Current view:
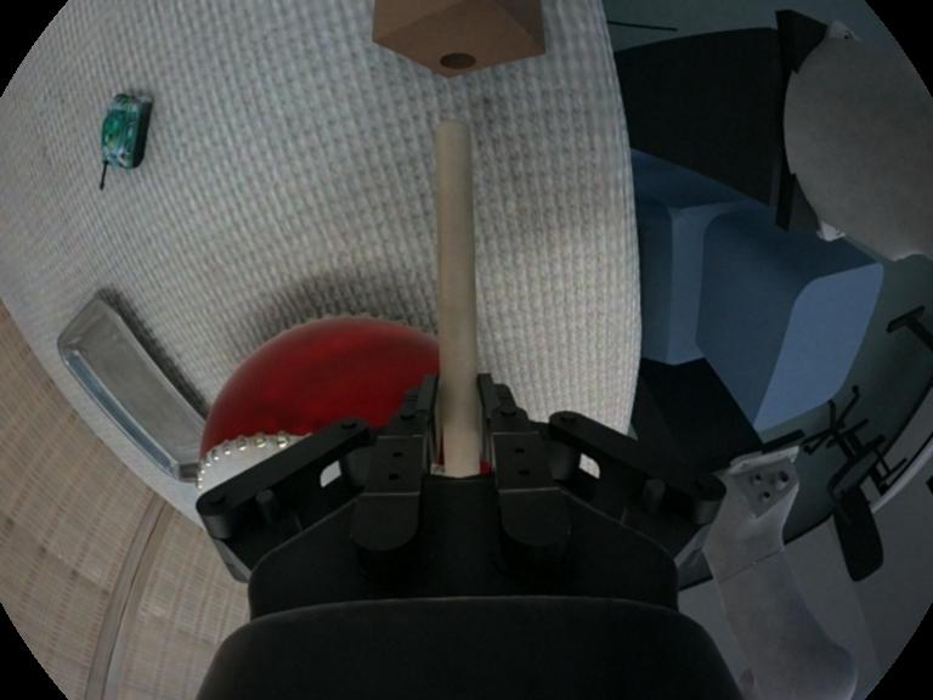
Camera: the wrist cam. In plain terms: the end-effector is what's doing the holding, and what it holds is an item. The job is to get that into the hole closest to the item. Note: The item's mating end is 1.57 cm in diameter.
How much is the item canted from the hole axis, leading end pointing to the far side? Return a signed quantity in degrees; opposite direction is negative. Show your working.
If it were straight, the item would be seen about 71° from end-on
It's seen about 62° from end-on
Its tail end leans 71 - 62 = 9° to the near side, so its leading end points to the far side
Final answer: +9

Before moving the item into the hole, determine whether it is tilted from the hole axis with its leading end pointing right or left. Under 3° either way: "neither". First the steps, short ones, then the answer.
Leading end at [452, 125]
50 mm back along its center line: [455, 232]
If it were straight, that would be at [454, 234]
The difference has a component of 1.2 px right
At about 2.37 px/mm, that's 1.2 / 2.37 = 0.5 mm
Its tail end leans asin(0.5 / 50) = 1° that way, so its leading end points left
Final answer: neither

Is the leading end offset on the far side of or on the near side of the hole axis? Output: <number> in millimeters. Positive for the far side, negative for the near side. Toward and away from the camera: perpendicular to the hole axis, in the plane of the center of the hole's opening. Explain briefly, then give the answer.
Leading end at [452, 125], hole at [458, 61]
Gap along the axis ≈ 34.6 mm
Pushed straight in, it lands at [451, 60]
Its miss has a component of 0.9 px to the near side
Scale that way ≈ 0.97 px/mm
Offset = 0.9 / 0.97 = 0.9 mm
Final answer: -0.9

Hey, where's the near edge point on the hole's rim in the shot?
[458, 52]

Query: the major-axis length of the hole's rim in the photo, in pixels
37

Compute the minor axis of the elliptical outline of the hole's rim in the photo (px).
16

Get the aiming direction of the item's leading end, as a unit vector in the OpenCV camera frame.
[-0.03, -0.99, -0.12]

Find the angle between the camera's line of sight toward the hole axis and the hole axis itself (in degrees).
61
